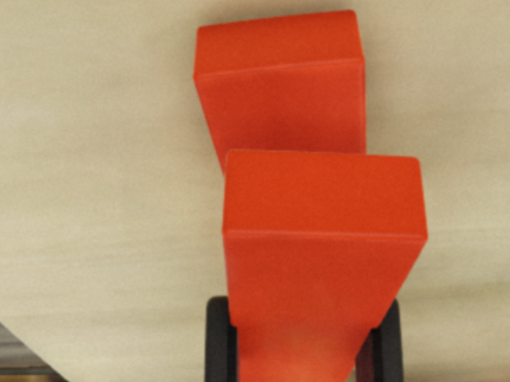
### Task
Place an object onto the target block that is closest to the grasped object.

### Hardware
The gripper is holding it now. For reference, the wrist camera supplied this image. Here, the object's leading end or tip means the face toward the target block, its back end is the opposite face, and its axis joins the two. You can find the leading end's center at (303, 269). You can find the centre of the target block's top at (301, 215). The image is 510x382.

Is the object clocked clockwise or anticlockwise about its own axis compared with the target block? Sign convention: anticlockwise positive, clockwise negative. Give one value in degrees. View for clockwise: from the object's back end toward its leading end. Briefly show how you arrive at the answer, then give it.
Across its leading end, its midline runs from (233, 267) to (371, 271)
Matched to the target block, that would run from (234, 272) to (372, 267)
So it's rolled about 9° clockwise
Answer: -9
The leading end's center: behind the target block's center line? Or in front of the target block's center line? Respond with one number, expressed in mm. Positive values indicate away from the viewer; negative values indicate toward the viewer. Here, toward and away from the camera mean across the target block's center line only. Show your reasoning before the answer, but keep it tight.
Leading end at (303, 269), target block at (301, 215)
Gap along the axis ≈ 13.5 mm
Pushed straight on, it lands at (300, 216)
Its miss has a component of 1.2 px away from the viewer
Scale that way ≈ 2.53 px/mm
Offset = 1.2 / 2.53 = 0.5 mm
Answer: 0.5
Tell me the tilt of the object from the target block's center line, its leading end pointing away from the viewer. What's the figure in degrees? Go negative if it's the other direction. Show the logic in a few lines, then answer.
If it were straight, the object would be seen about 61° from end-on
It's seen about 66° from end-on
Its back end leans 66 - 61 = 5° away from the viewer, so its leading end points toward the viewer
Answer: -5
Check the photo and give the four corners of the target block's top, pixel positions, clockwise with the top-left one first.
(188, 76), (368, 57), (367, 299), (261, 307)
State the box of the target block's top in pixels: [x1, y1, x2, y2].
[188, 57, 368, 307]
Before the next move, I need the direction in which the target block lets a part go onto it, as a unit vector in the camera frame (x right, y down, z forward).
[-0.01, -0.87, 0.49]
